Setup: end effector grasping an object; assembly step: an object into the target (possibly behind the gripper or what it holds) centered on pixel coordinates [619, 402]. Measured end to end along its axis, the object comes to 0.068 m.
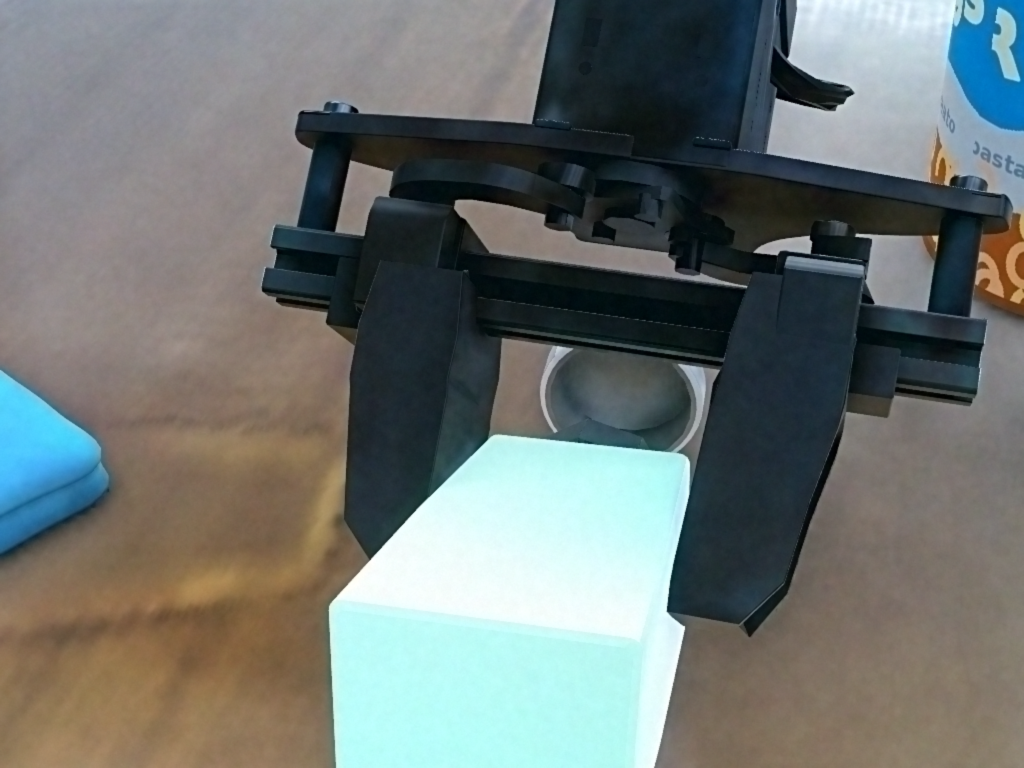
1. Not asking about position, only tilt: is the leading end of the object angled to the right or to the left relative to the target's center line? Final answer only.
Right

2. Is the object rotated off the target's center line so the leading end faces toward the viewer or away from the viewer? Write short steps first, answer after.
Leading end at (597, 486)
50 mm back along its center line: (510, 660)
If it were straight, that would be at (543, 725)
The difference has a component of 49.8 px toward the viewer
At about 5.62 px/mm, that's 49.8 / 5.62 = 8.9 mm
Its rear end leans asin(8.9 / 50) = 10° that way, so its leading end points away from the viewer
Answer: Away

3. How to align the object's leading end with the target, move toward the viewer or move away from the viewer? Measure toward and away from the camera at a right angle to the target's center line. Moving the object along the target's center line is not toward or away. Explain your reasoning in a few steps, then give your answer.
Leading end at (597, 486), target at (619, 402)
Gap along the axis ≈ 28.1 mm
Pushed straight in, it lands at (620, 383)
Its miss has a component of 18.9 px toward the viewer
Scale that way ≈ 4.91 px/mm
Offset = 18.9 / 4.91 = 3.8 mm
Answer: Away

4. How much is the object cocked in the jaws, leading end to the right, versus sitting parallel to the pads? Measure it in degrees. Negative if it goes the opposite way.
0

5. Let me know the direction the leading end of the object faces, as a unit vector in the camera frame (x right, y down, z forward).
[0.26, -0.38, 0.89]

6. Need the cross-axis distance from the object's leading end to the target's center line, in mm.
3.9 mm
